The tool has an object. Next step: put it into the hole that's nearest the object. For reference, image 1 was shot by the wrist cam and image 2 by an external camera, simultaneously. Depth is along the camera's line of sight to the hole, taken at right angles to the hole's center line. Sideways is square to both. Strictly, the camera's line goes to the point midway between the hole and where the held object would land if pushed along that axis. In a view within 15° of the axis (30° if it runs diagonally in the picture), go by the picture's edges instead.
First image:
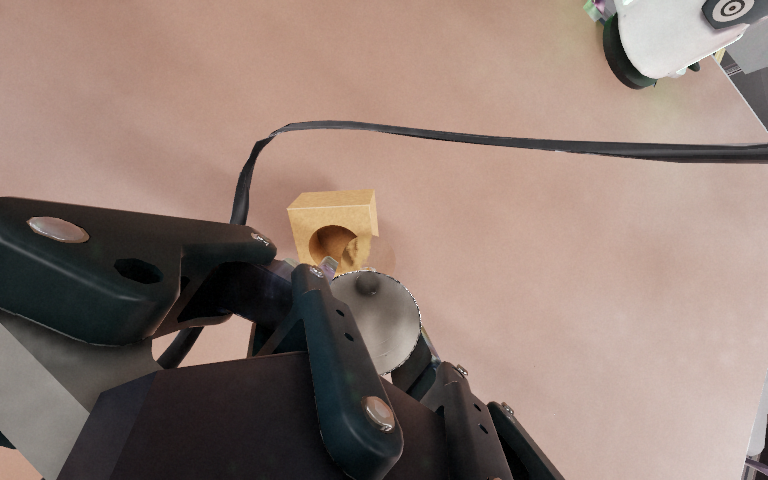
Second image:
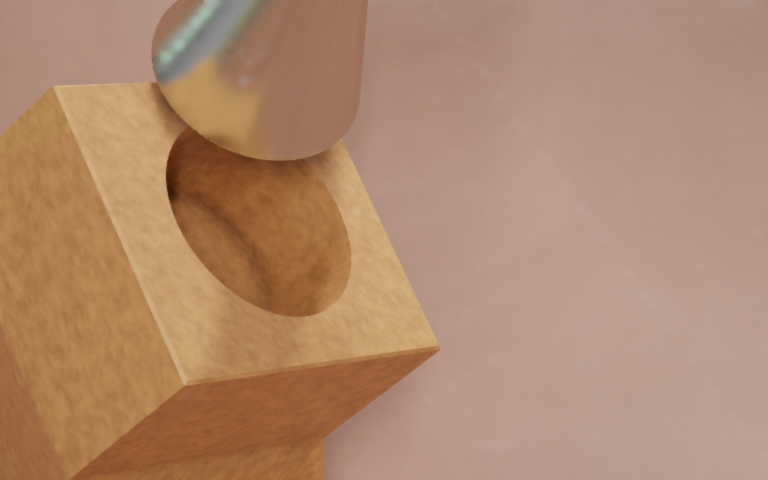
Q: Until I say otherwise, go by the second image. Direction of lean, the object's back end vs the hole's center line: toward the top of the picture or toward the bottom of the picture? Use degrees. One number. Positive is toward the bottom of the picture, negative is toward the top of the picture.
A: -14

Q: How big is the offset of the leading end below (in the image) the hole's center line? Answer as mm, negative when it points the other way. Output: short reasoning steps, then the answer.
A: Leading end at [256, 72], hole at [260, 216]
Gap along the axis ≈ 8.9 mm
Pushed straight in, it lands at [229, 96]
Its miss has a component of 110.6 px toward the top of the picture
Scale that way ≈ 5.05 px/mm
Offset = 110.6 / 5.05 = 21.9 mm
Final answer: -21.9

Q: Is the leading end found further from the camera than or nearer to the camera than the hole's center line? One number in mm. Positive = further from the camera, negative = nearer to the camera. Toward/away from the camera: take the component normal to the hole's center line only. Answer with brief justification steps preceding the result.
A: The second image: leading end at [256, 72], hole at [260, 216]
The first image: leading end at [368, 261], hole at [335, 249]
Let g be the gap along the axis, d the offset away from the second image's camera, and s the offset downward in the second image
s ≈ -21.9 mm
In the second image it looks 17.9 mm out along the axis: 0.78 g + 0.63 d + 0.02 s = 17.9
In the first image it looks 27.4 mm across the axis (right is positive): 0.81 d - 0.59 s = 27.4
Solving: g = 9.1 mm, d = 17.9 mm
Final answer: 17.9

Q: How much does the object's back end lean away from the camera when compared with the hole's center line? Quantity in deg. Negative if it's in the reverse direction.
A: -13

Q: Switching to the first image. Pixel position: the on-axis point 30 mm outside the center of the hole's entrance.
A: [327, 270]

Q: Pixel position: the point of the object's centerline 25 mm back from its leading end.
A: [367, 269]

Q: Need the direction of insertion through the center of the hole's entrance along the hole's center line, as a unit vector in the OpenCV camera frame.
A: [0.06, -0.46, 0.89]

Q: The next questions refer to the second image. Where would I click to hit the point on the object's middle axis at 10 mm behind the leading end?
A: [271, 42]

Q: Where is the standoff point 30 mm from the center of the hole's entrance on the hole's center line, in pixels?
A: [353, 137]

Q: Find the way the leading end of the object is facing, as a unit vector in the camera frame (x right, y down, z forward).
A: [-0.33, 0.55, 0.77]

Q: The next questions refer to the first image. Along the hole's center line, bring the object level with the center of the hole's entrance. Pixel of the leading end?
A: [369, 255]
